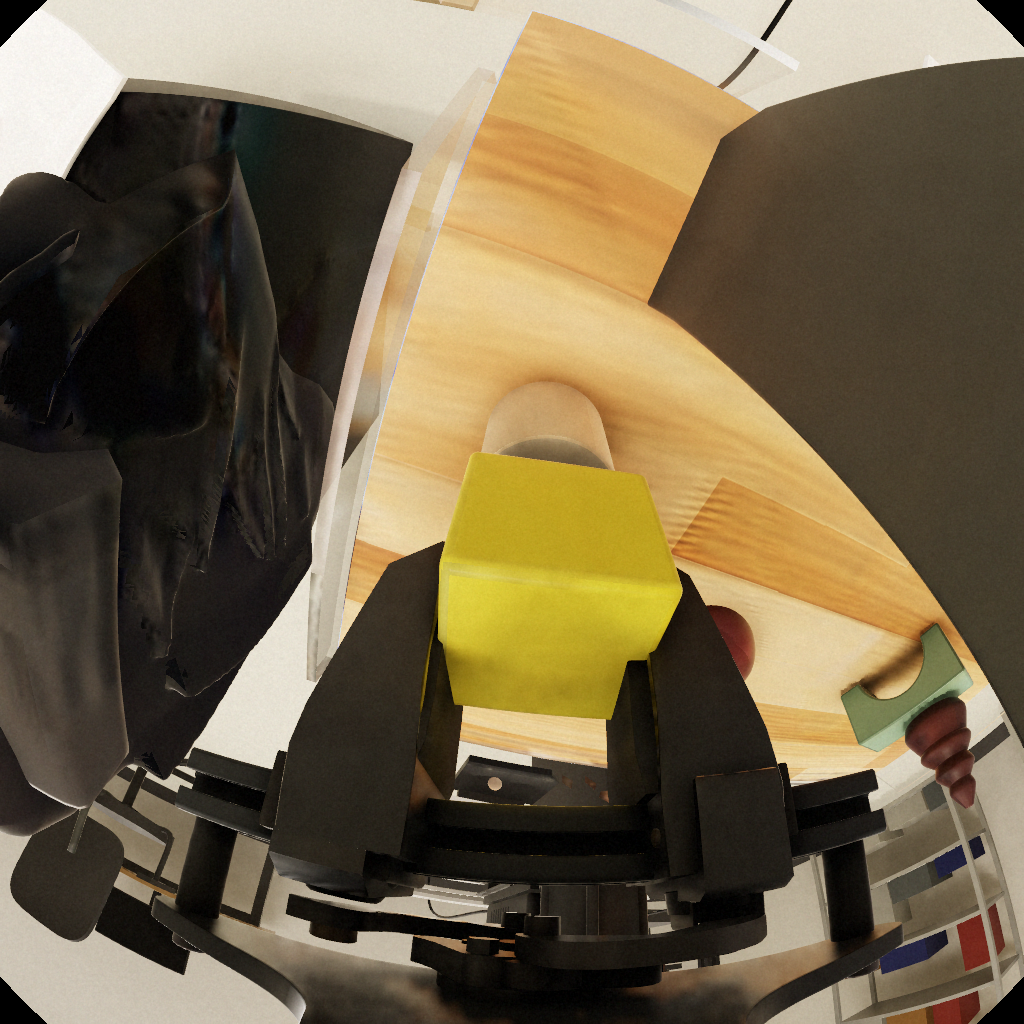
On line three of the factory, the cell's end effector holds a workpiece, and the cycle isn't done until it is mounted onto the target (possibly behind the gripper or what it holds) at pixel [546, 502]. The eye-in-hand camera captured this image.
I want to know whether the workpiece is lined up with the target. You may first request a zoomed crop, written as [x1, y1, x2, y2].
[410, 340, 740, 670]
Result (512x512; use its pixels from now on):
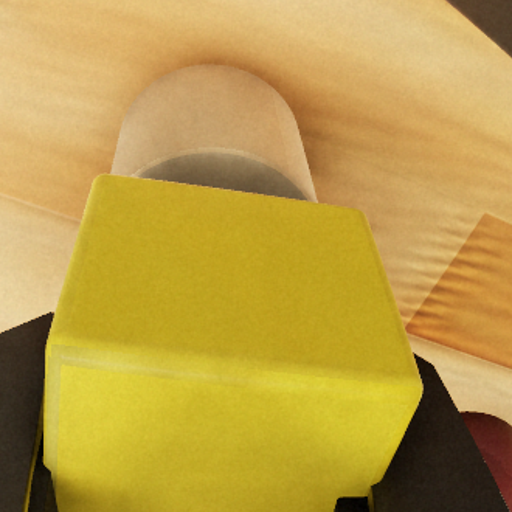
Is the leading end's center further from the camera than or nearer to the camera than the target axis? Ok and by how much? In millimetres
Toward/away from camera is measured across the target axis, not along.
0.0 mm
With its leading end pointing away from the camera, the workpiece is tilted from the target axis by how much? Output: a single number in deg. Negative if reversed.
1
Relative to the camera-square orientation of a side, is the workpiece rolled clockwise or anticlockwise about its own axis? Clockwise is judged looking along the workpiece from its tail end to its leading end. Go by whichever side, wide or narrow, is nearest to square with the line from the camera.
clockwise
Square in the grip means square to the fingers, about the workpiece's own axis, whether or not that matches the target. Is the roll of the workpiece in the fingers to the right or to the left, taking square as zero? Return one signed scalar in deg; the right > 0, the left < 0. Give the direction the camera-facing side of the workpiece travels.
8
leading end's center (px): (211, 299)
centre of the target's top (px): (211, 252)
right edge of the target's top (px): (325, 250)
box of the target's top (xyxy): [96, 149, 325, 338]
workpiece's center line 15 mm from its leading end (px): (211, 389)
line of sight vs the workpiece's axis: 36 degrees
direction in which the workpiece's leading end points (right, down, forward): [0.06, -0.56, 0.83]
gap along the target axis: 9.6 mm
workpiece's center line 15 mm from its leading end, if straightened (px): (212, 391)
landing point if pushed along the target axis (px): (211, 252)
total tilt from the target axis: 1 degree
